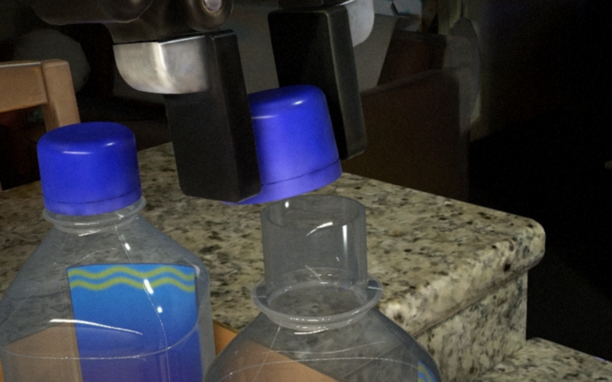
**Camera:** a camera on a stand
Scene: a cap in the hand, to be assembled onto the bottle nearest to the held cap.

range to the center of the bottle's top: 22.7 cm
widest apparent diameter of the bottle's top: 105 px
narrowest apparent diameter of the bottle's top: 36 px
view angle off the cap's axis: 78°
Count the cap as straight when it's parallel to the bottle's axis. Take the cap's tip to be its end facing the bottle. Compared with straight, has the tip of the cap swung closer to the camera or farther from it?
closer
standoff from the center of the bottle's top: 5.6 mm
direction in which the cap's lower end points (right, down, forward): [0.21, 0.96, 0.21]
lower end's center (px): (280, 186)
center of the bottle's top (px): (313, 211)
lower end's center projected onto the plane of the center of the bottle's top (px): (282, 207)
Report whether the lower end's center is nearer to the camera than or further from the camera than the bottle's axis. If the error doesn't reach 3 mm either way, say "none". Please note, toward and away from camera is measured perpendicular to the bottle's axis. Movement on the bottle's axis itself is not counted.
further
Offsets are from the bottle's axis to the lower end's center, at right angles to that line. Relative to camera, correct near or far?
Near
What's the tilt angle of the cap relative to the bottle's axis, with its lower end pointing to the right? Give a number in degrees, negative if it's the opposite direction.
9
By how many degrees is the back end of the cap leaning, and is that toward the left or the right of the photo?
9°, toward the left.
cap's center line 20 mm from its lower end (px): (262, 105)
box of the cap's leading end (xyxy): [219, 168, 342, 205]
